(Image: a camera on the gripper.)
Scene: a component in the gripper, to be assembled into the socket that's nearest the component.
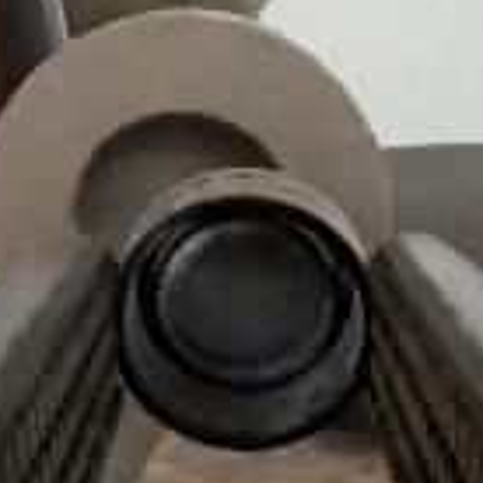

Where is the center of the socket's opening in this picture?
[181, 223]

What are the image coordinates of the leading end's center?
[244, 286]

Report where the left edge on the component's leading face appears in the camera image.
[119, 286]

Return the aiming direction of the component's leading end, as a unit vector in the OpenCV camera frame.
[0.01, -0.48, 0.88]

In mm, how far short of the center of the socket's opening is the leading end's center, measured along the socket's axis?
Hard to tell when looking along the axis: roughly 17 to 34 mm. A side view would help.

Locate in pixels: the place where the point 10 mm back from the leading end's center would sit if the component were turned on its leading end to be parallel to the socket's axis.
[244, 309]

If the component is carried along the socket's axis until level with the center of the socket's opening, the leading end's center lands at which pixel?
[243, 244]

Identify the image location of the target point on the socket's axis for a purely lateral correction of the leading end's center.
[172, 261]

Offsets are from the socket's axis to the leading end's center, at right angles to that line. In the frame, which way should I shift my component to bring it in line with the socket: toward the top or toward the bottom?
top

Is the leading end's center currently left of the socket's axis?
No

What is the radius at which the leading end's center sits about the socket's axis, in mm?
9.0 mm
